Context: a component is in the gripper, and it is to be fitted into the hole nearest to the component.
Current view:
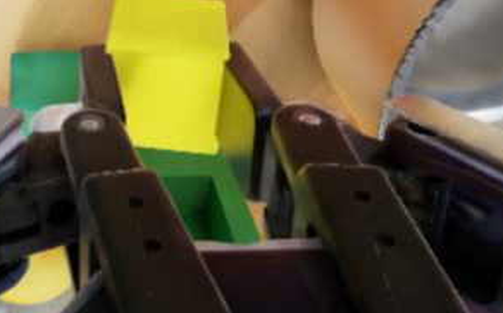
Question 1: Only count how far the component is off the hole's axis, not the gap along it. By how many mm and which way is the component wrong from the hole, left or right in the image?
7.5 mm left
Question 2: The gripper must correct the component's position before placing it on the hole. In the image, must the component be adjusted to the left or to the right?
To the right
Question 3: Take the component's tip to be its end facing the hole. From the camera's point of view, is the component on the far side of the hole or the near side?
The near side
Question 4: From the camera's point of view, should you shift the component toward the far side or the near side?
The far side
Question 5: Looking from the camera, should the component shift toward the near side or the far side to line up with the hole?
Far side
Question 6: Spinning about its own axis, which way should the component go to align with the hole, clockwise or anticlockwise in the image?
It should go anticlockwise.
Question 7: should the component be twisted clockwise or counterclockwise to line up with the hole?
counterclockwise
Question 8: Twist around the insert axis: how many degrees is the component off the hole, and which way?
12°, clockwise
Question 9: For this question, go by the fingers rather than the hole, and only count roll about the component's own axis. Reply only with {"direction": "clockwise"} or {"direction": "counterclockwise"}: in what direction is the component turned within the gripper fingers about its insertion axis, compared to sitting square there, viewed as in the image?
{"direction": "clockwise"}
